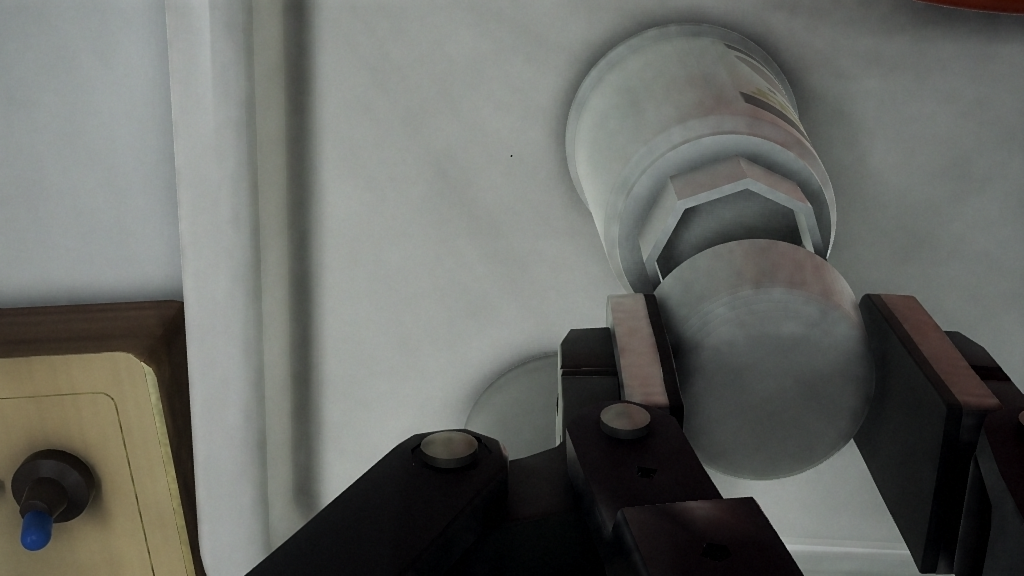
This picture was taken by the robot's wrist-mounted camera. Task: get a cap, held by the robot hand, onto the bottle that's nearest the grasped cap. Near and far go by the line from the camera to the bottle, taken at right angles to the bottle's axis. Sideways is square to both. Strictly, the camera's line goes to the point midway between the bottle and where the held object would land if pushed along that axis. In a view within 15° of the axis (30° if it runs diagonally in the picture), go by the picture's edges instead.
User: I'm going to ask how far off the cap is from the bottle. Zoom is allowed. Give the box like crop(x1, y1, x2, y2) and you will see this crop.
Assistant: crop(534, 86, 1024, 576)
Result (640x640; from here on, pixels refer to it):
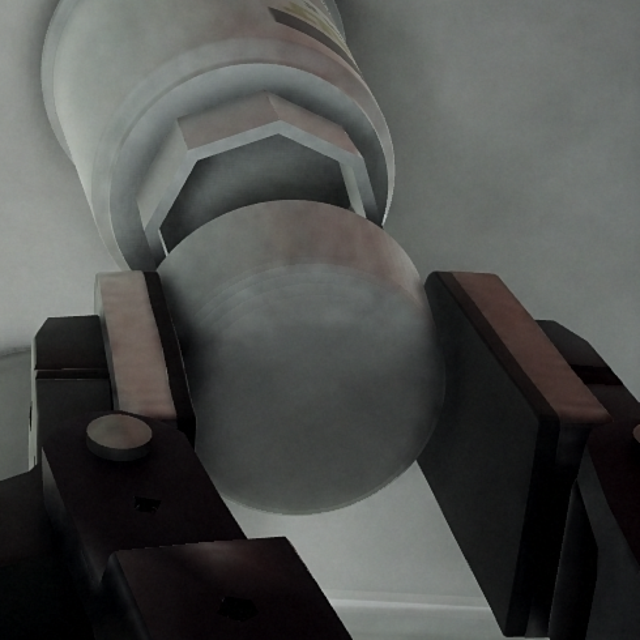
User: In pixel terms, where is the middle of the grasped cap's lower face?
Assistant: (280,338)
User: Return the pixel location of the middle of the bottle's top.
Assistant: (265,235)
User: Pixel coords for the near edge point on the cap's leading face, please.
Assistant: (228,212)
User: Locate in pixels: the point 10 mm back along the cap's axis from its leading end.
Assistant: (297,379)
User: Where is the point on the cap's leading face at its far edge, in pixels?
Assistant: (330,456)
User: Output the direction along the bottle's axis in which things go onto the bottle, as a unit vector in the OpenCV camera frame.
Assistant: [0.01, -0.39, 0.92]
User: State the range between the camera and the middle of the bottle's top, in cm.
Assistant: 17.3 cm
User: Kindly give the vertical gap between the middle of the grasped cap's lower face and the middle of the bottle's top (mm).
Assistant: 4
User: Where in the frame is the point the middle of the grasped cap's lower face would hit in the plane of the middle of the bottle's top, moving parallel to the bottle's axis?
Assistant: (273,320)
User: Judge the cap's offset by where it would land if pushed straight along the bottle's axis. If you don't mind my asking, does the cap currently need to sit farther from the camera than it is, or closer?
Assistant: closer
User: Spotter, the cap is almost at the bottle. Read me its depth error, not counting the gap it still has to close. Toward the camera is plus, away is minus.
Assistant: -10 mm
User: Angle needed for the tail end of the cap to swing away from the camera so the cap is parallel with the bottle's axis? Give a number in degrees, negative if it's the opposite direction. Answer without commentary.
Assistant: 0.4
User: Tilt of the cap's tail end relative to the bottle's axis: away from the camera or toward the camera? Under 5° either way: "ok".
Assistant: ok
